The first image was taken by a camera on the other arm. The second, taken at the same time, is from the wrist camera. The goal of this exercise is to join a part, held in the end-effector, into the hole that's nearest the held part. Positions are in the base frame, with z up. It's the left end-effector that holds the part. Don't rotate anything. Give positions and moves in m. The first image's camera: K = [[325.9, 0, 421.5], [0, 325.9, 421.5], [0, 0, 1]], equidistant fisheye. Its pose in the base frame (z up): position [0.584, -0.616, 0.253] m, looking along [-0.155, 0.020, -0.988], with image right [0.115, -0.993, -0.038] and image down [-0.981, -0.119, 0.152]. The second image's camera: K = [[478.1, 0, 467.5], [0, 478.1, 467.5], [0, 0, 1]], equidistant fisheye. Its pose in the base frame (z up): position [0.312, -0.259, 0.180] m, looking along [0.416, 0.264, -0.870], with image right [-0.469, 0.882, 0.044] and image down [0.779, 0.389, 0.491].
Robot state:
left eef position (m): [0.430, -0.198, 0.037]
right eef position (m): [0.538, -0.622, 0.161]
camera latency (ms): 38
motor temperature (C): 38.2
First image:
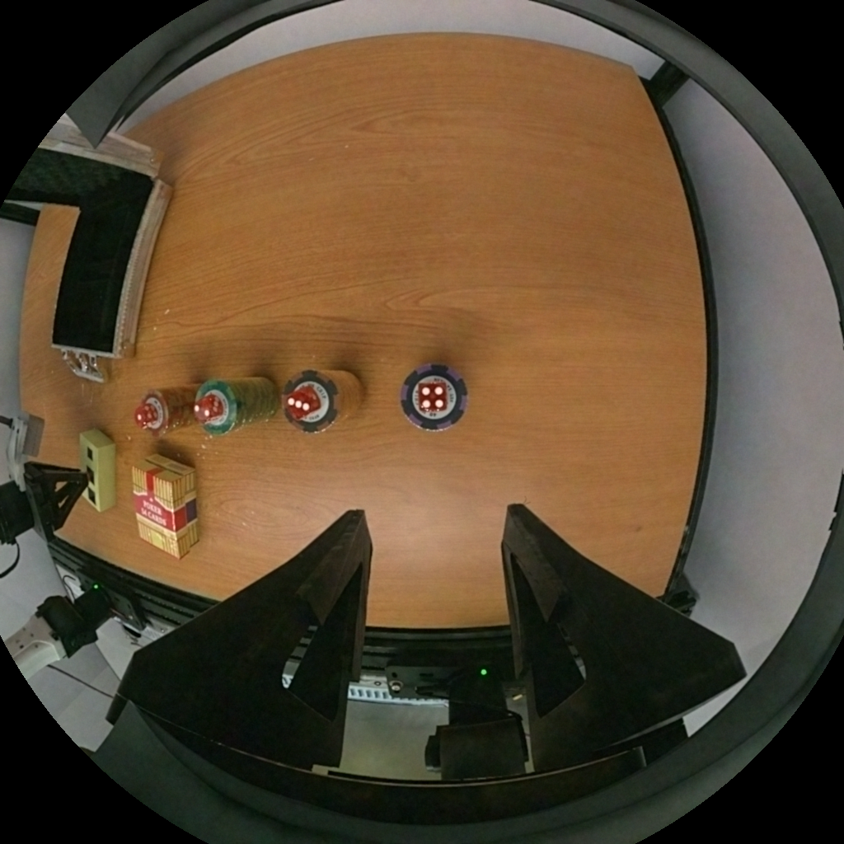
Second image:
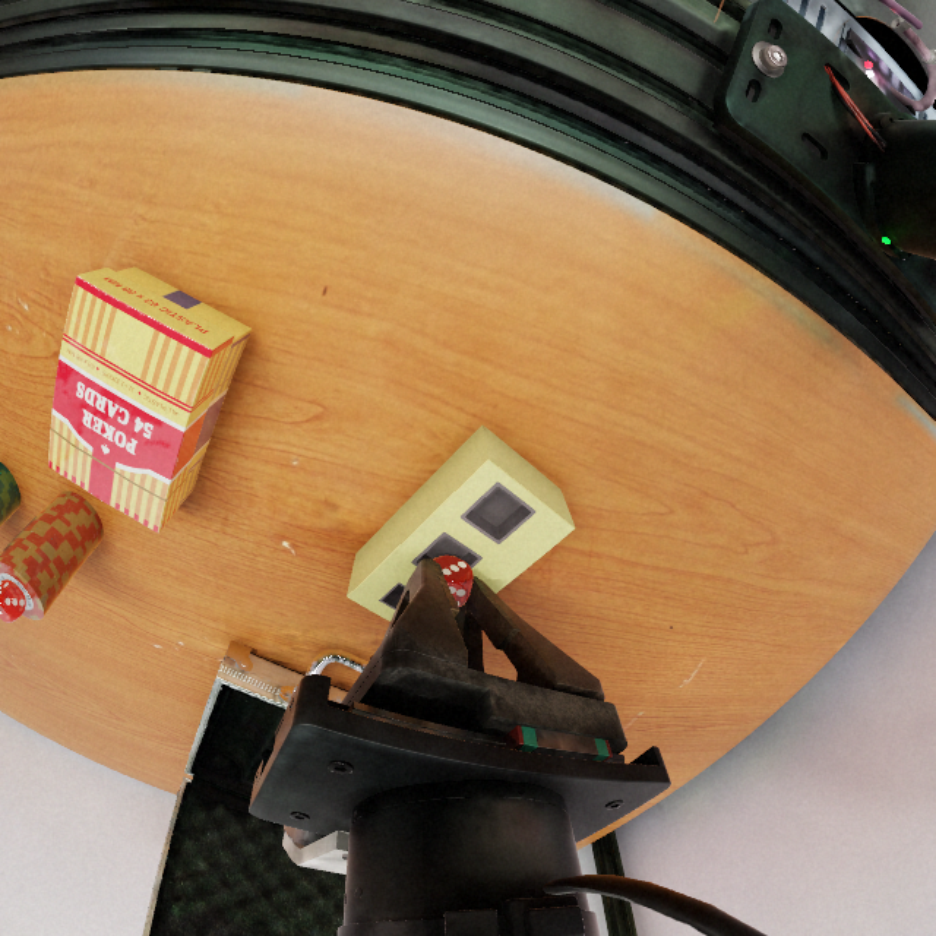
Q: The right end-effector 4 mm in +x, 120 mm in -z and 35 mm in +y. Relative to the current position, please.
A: [0.004, 0.035, -0.120]
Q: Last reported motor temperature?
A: 38.2 C
